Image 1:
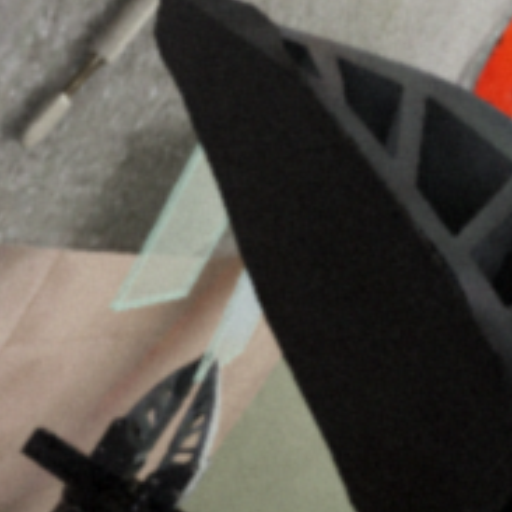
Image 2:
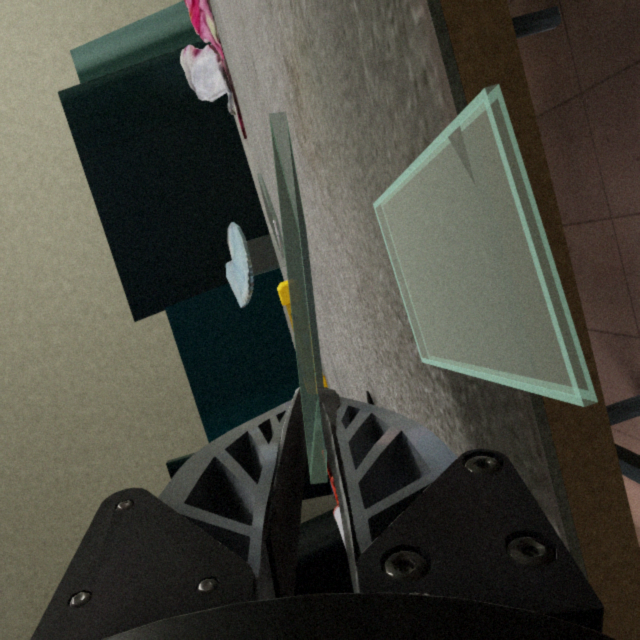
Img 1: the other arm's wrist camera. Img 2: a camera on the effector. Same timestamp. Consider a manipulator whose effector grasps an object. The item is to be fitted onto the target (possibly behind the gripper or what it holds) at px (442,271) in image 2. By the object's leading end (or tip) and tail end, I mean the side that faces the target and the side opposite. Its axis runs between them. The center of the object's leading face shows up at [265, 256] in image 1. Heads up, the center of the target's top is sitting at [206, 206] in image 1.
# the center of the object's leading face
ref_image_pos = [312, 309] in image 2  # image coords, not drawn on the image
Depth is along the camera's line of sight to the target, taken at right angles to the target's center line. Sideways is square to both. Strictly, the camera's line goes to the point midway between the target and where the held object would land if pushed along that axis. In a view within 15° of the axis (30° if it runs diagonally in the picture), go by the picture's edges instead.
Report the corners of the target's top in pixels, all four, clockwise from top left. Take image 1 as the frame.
[228, 93], [288, 102], [184, 299], [113, 311]
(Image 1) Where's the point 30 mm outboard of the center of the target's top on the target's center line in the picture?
[241, 229]
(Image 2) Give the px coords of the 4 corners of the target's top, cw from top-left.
[487, 81], [584, 408], [421, 362], [372, 203]
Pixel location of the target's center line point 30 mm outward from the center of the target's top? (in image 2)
[370, 293]
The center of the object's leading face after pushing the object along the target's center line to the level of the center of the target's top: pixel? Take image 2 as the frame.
[447, 267]
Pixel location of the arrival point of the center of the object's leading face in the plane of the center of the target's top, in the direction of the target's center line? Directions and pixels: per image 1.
[202, 214]
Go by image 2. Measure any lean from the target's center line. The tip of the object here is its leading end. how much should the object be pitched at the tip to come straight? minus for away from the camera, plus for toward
-5.8°
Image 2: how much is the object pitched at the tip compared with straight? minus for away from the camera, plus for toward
+5.8°
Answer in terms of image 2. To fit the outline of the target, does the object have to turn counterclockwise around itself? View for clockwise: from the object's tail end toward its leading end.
No
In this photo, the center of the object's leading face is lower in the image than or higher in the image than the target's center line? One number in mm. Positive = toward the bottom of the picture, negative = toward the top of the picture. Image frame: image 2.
-0.9
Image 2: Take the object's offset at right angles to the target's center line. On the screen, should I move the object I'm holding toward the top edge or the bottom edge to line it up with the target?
bottom
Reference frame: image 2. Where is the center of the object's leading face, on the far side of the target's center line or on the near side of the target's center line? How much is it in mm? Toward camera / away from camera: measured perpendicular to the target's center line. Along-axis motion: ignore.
Near side, 6.6 mm
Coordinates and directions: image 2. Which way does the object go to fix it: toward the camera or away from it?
Away from the camera, 6.6 mm.
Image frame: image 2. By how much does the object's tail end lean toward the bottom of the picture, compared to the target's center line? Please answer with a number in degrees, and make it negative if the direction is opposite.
-10.8
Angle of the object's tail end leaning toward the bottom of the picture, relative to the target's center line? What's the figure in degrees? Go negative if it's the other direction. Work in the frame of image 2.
-10.8
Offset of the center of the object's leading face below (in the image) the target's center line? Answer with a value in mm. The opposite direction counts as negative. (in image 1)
6.0
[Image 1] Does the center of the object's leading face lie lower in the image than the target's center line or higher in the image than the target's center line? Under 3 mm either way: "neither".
Lower
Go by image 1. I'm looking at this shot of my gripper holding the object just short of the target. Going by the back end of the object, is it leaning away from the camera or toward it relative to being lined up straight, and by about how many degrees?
Away from the camera, 8.7°
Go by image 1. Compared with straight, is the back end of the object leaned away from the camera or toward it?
Away from the camera
